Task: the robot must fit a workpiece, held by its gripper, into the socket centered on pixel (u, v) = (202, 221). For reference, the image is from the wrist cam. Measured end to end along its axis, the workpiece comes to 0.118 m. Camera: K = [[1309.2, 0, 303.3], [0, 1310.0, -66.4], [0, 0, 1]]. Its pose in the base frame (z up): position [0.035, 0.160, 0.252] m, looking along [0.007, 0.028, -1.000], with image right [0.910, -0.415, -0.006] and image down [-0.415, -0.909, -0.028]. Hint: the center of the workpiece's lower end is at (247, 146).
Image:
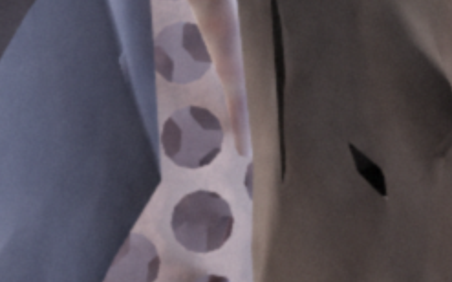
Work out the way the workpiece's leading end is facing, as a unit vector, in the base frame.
[-0.11, -0.25, -0.96]
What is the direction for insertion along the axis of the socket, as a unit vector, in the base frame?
[0.00, 0.00, -1.00]
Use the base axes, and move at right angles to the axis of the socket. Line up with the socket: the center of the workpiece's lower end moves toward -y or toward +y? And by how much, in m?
0.007 m -y
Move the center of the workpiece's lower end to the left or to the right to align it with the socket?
left
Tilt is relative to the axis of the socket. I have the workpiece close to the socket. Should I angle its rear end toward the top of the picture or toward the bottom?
Bottom
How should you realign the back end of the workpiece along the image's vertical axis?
Tilt it down
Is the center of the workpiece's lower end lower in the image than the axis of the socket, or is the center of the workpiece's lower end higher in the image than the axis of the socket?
higher
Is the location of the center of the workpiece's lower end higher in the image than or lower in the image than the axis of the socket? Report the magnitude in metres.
0.010 m higher
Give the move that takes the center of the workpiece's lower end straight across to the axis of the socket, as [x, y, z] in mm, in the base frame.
[-9.7, -6.9, 0.0]
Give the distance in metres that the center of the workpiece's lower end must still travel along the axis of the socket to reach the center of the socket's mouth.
Unclear from nearly end-on: about 0.001 to 0.019 m. A look from the side would help.
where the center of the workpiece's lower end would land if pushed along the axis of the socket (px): (248, 141)
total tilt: 16°
